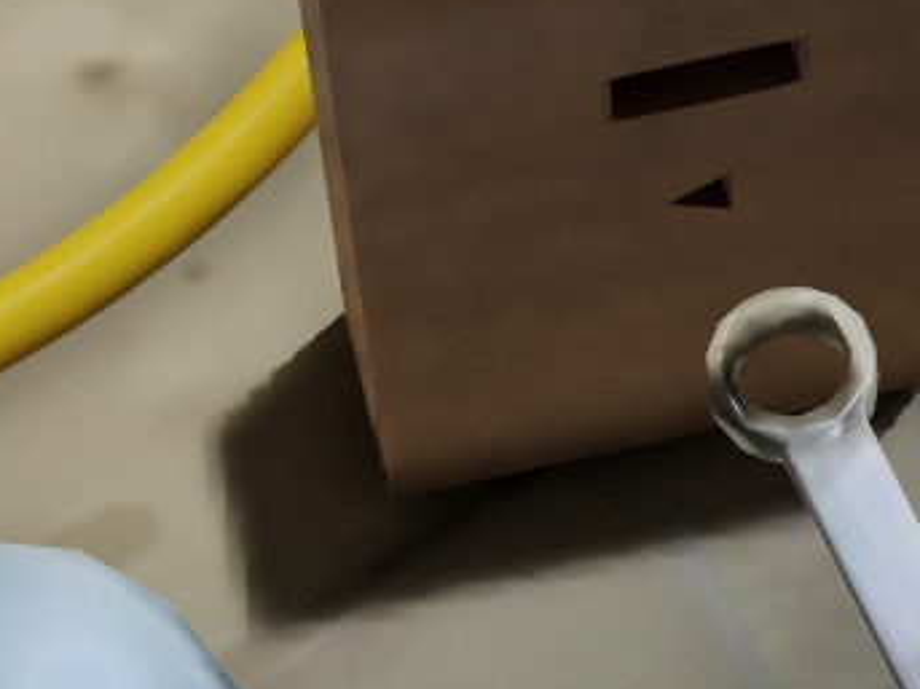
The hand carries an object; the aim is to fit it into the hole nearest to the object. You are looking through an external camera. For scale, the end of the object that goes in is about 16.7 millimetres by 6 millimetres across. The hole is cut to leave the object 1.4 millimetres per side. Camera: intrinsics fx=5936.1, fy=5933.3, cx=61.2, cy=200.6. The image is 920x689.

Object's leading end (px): [758, 307]
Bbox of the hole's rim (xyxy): [609, 37, 800, 122]
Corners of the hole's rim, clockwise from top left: [609, 79], [800, 37], [800, 81], [612, 122]
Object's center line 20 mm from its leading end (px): [843, 472]
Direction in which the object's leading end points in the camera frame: [-0.35, -0.79, 0.51]
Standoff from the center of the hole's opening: 26 mm
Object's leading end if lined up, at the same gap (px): [768, 304]
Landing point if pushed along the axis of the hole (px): [695, 83]

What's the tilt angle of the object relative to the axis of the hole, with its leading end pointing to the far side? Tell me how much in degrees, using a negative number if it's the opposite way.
0.1

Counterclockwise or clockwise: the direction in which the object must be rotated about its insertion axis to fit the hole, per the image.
clockwise

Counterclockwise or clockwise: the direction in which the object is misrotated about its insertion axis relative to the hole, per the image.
counterclockwise
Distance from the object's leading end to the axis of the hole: 1 mm
